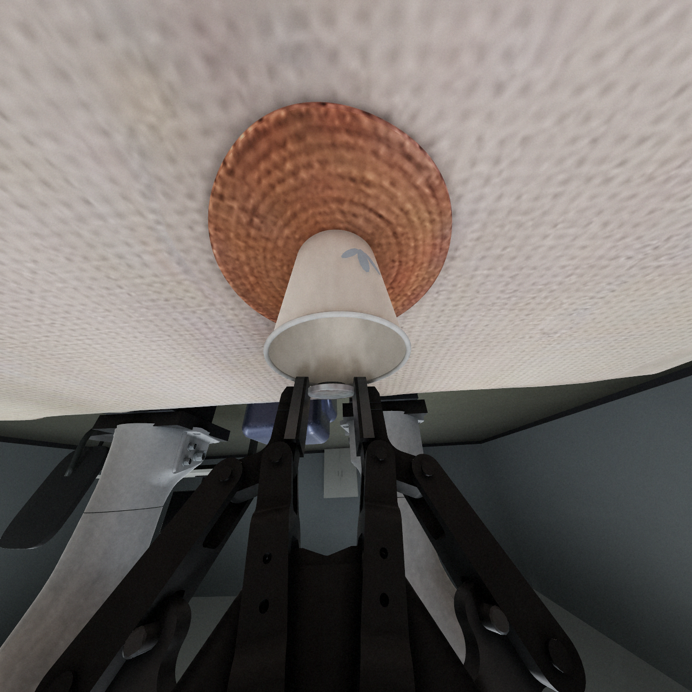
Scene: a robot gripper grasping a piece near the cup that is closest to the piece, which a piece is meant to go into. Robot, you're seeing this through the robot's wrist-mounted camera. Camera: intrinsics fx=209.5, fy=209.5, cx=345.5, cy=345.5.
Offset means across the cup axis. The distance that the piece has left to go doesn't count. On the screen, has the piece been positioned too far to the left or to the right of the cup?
It has been positioned too far to the left.

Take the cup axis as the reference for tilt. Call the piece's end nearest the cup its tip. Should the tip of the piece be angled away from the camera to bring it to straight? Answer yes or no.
yes

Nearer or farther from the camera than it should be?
farther

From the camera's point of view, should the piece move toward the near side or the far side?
Toward the near side.

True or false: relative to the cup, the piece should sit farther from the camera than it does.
False
